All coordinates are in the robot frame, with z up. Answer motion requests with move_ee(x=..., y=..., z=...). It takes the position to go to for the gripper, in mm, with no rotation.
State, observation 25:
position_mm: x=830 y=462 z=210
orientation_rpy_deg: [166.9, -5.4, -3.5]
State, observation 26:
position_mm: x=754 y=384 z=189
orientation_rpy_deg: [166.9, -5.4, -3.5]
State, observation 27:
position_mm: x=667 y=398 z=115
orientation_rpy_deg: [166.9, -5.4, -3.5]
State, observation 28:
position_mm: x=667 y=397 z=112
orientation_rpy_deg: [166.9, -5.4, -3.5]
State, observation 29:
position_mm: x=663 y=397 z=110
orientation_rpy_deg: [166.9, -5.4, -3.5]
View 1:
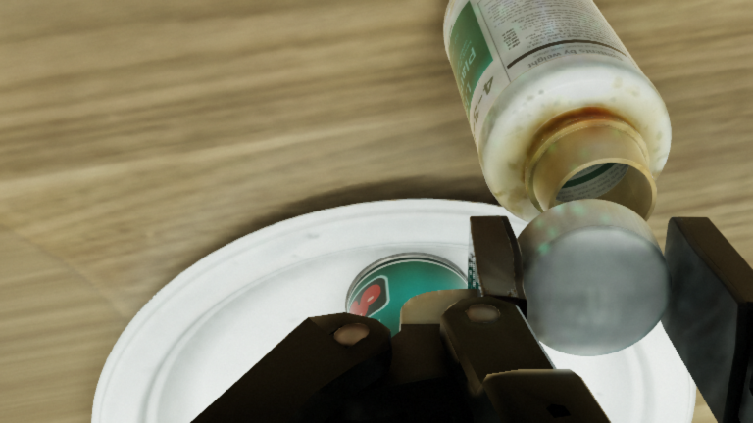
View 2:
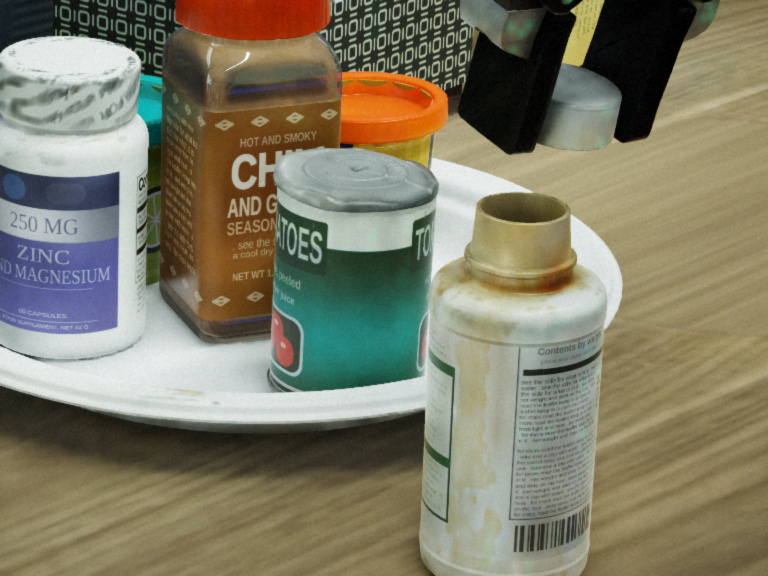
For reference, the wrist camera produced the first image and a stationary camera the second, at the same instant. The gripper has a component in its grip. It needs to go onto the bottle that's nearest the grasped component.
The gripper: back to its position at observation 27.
move_ee(x=667, y=398, z=115)

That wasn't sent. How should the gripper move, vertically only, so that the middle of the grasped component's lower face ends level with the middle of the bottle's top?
move_ee(x=663, y=397, z=92)

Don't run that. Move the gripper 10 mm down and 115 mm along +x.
move_ee(x=778, y=397, z=100)
